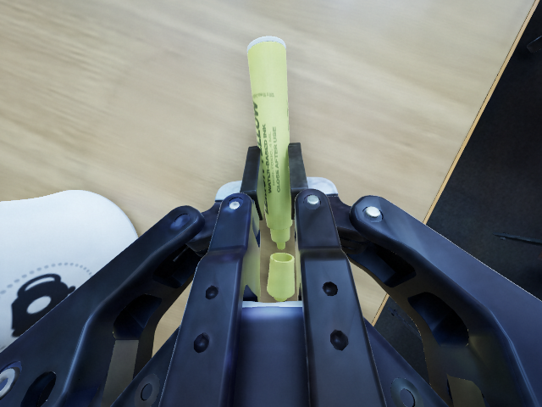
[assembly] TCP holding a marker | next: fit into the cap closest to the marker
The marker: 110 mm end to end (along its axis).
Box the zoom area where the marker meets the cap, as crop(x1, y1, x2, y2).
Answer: crop(230, 180, 330, 280)
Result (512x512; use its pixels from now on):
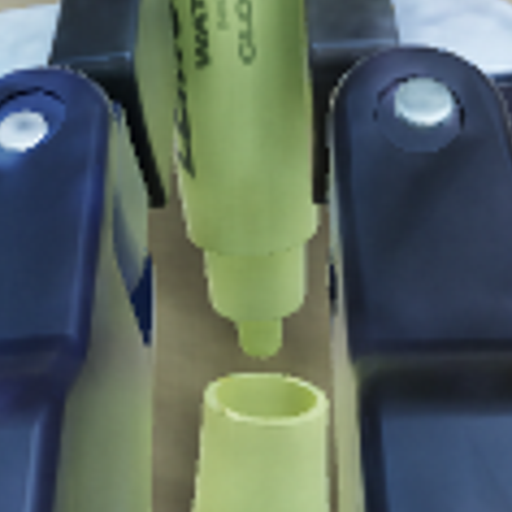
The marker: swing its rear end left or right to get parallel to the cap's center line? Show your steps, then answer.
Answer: Leading end at (262, 358)
30 mm back along its center line: (246, 146)
If it were straight, that would be at (272, 133)
The difference has a component of 24.2 px left
At about 7.99 px/mm, that's 24.2 / 7.99 = 3.0 mm
Its rear end leans asin(3.0 / 30) = 6° that way, so its leading end points right
Final answer: Right
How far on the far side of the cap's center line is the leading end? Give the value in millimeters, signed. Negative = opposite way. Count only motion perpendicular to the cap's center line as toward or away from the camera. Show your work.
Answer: Leading end at (262, 358), cap at (265, 396)
Gap along the axis ≈ 3.9 mm
Pushed straight in, it lands at (261, 387)
Its miss has a component of 8.9 px farther from the camera
Scale that way ≈ 3.08 px/mm
Offset = 8.9 / 3.08 = 2.9 mm
Final answer: +2.9
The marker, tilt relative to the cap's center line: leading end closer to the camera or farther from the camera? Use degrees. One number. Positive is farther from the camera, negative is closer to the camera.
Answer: +13
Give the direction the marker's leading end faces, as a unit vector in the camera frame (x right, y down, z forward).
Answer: [0.08, 0.95, 0.31]
